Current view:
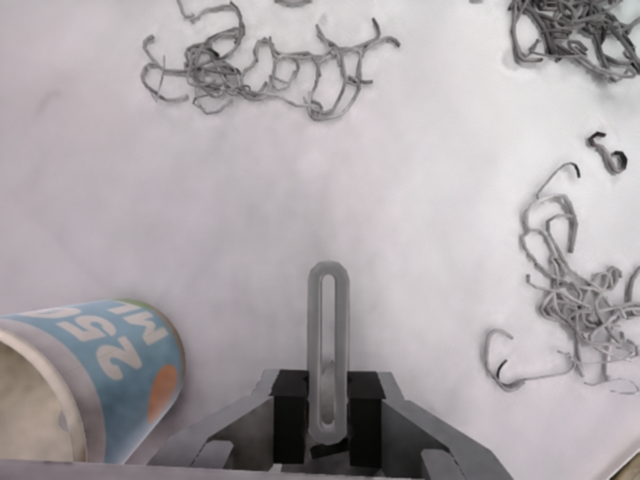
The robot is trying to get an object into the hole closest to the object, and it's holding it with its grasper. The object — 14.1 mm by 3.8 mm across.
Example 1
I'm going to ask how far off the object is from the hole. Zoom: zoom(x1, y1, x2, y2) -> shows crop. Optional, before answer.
zoom(180, 230, 430, 480)
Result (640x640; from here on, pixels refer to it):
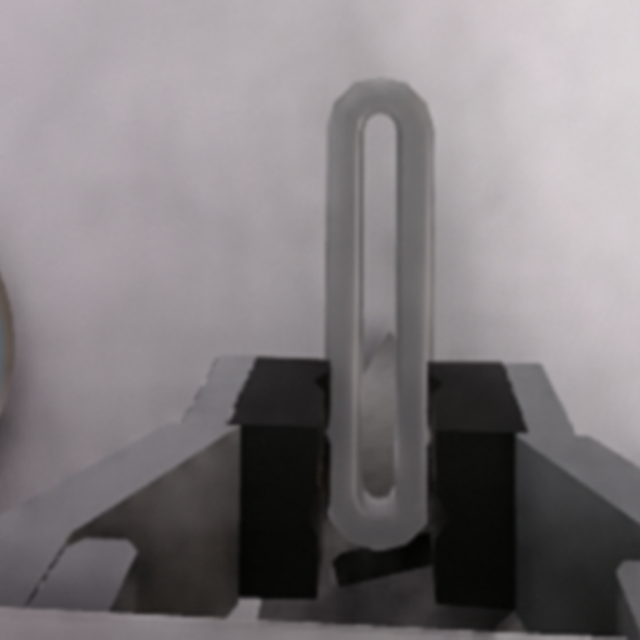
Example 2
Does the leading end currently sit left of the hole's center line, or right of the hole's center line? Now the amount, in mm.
left, 0.8 mm
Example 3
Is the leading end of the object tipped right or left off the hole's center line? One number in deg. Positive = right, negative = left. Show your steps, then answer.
Leading end at (378, 544)
50 mm back along its center line: (380, 152)
If it were straight, that would be at (275, 167)
The difference has a component of 104.4 px right
At about 7.62 px/mm, that's 104.4 / 7.62 = 13.7 mm
Its tail end leans asin(13.7 / 50) = 16° that way, so its leading end points left
=> -16
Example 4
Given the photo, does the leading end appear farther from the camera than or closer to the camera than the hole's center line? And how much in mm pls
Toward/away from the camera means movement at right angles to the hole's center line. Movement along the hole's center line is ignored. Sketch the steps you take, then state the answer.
Leading end at (378, 544), hole at (388, 558)
Gap along the axis ≈ 3.2 mm
Pushed straight in, it lands at (384, 568)
Its miss has a component of 8.5 px closer to the camera
Scale that way ≈ 6.15 px/mm
Offset = 8.5 / 6.15 = 1.4 mm
=> closer, 1.4 mm
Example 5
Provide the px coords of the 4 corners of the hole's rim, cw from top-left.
(332, 555), (444, 527), (448, 561), (328, 589)
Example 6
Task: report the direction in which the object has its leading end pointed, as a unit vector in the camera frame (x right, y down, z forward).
[-0.01, 1.00, -0.05]
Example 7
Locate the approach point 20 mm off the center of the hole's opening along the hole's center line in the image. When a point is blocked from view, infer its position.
(347, 408)
